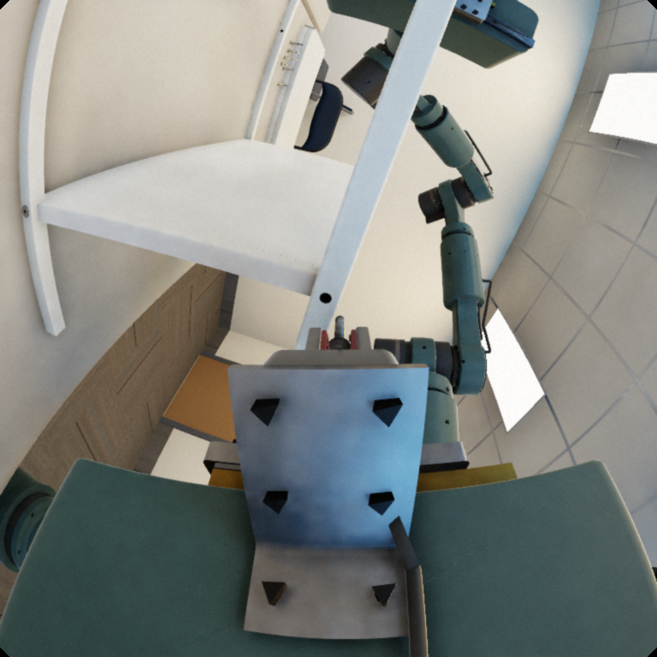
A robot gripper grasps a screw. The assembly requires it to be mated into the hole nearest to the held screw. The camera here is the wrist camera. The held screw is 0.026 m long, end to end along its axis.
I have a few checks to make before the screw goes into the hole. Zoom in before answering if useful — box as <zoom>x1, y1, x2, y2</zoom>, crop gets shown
<zoom>290, 260, 400, 370</zoom>
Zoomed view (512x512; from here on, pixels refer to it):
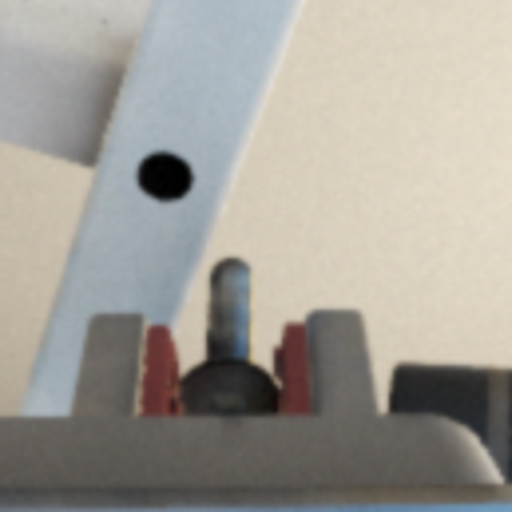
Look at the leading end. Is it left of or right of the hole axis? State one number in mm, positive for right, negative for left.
9.3
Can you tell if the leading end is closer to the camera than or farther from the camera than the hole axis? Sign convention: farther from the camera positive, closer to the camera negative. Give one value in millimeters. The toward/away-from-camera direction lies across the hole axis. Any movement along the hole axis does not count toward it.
6.5
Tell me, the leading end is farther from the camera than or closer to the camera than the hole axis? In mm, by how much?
farther, 6.5 mm
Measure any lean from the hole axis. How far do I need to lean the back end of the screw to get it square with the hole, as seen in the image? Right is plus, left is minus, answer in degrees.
-3.0°
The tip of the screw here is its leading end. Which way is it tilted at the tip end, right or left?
left
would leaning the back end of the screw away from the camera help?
yes
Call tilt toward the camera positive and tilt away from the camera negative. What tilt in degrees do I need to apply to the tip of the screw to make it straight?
+5.4°
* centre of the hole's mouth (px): (164, 176)
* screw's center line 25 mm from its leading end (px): (227, 401)
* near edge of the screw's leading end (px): (235, 255)
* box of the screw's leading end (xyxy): [210, 255, 253, 292]
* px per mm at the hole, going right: 8.9
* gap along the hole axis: 6.9 mm
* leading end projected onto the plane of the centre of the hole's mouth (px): (236, 240)
